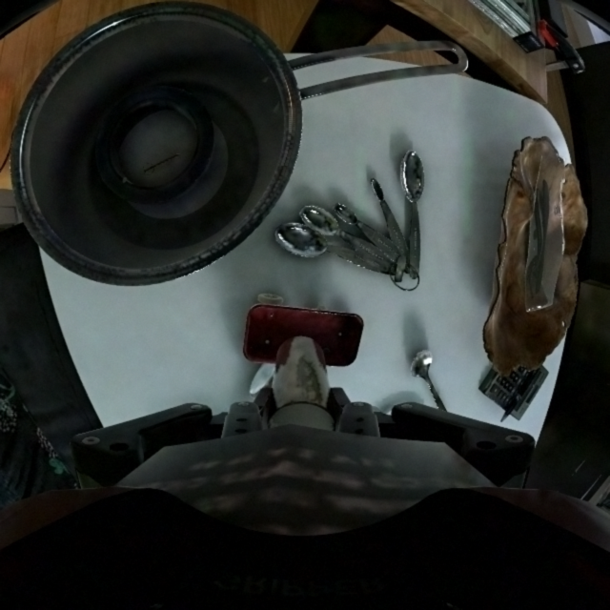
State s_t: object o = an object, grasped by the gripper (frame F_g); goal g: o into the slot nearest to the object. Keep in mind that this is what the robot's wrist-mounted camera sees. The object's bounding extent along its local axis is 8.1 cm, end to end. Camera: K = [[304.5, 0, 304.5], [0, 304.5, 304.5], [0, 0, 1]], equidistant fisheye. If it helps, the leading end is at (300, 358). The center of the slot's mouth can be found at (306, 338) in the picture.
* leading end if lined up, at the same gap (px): (319, 355)
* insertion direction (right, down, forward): [-0.26, -0.25, 0.93]
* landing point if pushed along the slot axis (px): (289, 340)
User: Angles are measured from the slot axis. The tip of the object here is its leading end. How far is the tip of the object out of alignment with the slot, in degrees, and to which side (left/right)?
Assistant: 14 degrees, right
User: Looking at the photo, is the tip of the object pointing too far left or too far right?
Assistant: It's pointing too far right.
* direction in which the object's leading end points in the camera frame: [-0.02, -0.26, 0.97]
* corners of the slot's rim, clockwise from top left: (251, 306), (364, 317), (352, 365), (244, 360)
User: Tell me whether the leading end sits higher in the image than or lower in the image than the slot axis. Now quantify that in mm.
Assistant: 0.0 mm
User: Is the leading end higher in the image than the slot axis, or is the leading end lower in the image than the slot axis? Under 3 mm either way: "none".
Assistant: none
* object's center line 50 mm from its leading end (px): (301, 396)
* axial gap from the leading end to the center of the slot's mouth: 34.2 mm
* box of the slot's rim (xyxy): [244, 306, 364, 365]
